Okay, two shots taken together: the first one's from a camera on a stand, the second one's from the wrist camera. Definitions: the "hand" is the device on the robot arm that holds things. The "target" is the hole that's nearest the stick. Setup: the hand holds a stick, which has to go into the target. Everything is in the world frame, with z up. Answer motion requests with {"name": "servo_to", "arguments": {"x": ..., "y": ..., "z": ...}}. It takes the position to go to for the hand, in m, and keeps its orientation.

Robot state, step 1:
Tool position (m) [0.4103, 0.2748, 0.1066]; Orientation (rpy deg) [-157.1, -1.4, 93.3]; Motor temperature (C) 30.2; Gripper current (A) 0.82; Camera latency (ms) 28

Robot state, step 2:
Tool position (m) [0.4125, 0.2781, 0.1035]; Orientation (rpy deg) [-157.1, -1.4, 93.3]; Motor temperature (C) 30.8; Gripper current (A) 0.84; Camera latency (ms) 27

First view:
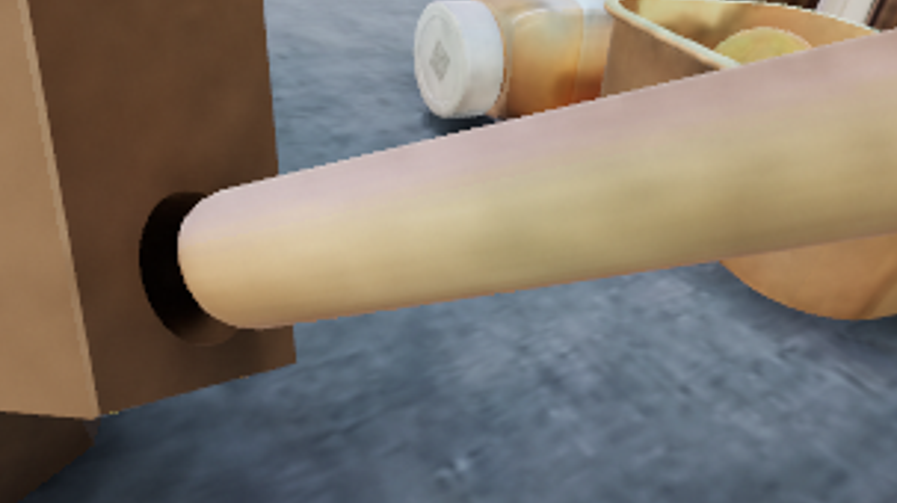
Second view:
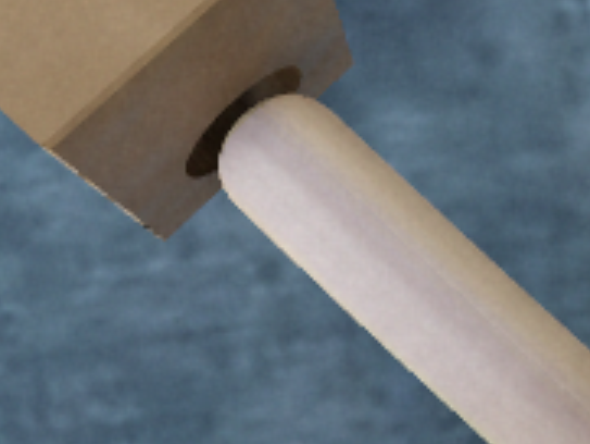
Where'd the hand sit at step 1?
[0.4103, 0.2748, 0.1066]

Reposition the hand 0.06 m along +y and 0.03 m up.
{"name": "servo_to", "arguments": {"x": 0.4125, "y": 0.3381, "z": 0.1335}}

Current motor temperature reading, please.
30.8 C
